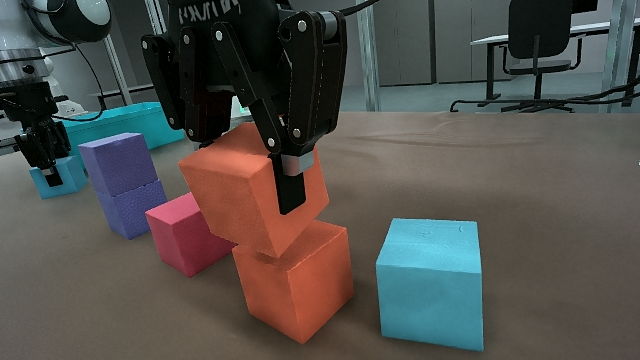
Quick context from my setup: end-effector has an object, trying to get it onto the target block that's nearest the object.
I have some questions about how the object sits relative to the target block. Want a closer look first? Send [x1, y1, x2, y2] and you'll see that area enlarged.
[130, 110, 370, 350]
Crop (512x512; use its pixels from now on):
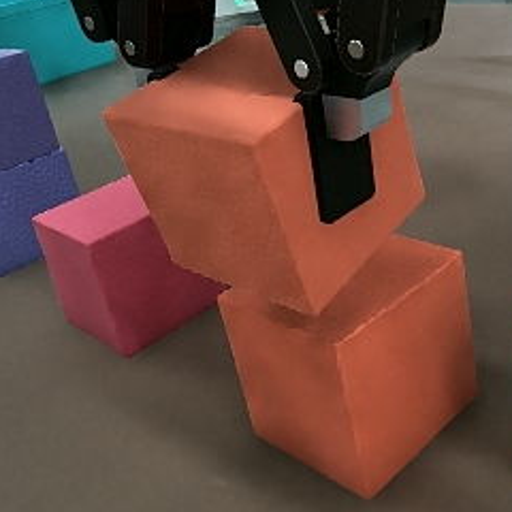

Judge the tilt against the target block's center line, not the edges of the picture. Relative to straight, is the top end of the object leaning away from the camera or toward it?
It leans 9.5 degrees toward the camera.

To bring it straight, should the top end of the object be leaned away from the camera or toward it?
Lean it 9.5 degrees away from the camera.

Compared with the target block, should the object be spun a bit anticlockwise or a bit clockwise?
clockwise

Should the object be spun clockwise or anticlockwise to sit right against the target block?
clockwise

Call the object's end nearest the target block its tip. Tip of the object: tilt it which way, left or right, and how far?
4.8° to the left

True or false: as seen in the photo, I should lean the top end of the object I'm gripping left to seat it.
False

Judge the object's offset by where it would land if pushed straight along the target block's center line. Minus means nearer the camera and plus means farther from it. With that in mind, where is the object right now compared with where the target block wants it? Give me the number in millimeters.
-8.6 mm

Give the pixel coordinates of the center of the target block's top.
(340, 272)

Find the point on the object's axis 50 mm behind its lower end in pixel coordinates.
(256, 98)

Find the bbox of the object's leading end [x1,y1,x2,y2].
[171, 167, 428, 320]

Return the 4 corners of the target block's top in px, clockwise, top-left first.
(215, 294), (344, 218), (463, 250), (334, 347)

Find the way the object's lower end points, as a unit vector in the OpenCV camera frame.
[0.19, 0.84, 0.51]

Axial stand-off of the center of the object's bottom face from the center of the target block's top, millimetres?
22.3 mm

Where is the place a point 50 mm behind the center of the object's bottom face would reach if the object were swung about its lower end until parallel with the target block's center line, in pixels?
(268, 85)

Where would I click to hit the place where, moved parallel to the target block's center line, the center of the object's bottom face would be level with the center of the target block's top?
(313, 291)
